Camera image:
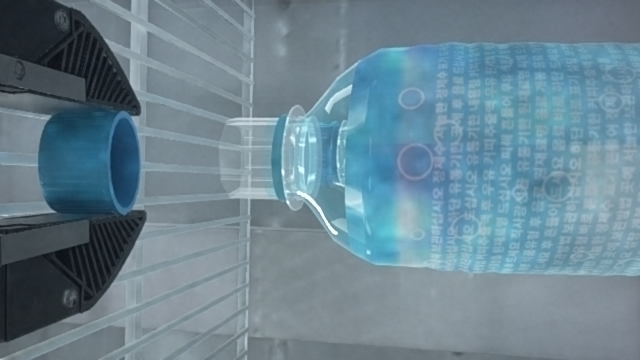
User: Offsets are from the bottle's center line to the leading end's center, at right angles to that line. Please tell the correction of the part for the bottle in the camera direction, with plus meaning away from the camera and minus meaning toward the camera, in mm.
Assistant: +13 mm

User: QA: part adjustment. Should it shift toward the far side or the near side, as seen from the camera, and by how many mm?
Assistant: Far side, 13 mm

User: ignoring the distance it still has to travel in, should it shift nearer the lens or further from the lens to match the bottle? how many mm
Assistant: further from the lens, 13 mm

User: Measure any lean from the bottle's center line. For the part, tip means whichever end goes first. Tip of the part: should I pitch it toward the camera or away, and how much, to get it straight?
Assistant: Toward, 13°

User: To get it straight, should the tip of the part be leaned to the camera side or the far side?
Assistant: Lean it 13° to the camera side.

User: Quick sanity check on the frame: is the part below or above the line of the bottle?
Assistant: Below

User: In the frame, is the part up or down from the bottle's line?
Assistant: It's down from the line in the frame.
